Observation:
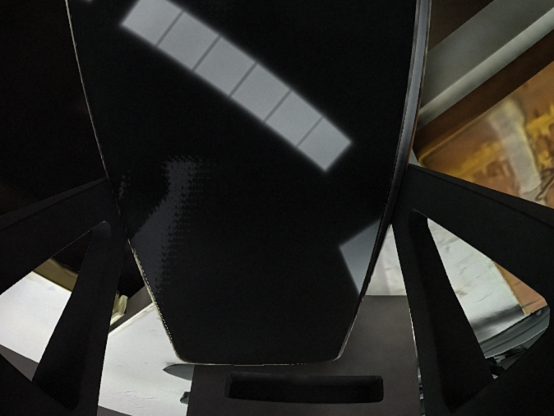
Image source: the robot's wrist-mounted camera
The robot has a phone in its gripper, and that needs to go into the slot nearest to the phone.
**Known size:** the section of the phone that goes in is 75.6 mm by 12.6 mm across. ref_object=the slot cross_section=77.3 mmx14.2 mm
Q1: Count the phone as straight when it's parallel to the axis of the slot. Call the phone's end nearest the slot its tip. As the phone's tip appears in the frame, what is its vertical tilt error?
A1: Tip tilted down
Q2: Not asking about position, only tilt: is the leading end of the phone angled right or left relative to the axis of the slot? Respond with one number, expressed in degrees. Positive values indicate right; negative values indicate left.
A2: 0
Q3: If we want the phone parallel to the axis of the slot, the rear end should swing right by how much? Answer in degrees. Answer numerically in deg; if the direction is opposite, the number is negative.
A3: 0
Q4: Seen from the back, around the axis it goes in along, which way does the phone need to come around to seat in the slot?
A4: Clockwise
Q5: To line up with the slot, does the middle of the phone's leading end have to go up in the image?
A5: no
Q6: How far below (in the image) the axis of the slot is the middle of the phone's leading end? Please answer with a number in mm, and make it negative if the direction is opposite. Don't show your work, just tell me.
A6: -16
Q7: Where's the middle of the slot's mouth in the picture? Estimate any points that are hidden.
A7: (306, 389)
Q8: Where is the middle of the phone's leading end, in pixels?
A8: (260, 355)
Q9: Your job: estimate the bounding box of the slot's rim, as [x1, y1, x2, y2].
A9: [223, 369, 384, 401]
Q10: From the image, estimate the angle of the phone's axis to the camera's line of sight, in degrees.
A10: 27 degrees
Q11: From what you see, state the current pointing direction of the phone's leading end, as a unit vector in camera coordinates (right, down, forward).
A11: [0.04, 0.78, 0.63]
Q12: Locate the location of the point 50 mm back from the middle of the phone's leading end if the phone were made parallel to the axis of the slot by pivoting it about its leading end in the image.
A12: (259, 311)
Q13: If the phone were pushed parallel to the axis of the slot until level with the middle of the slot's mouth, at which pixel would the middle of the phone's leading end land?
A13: (260, 360)
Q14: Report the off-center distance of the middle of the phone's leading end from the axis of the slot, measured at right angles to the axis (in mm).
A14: 27 mm
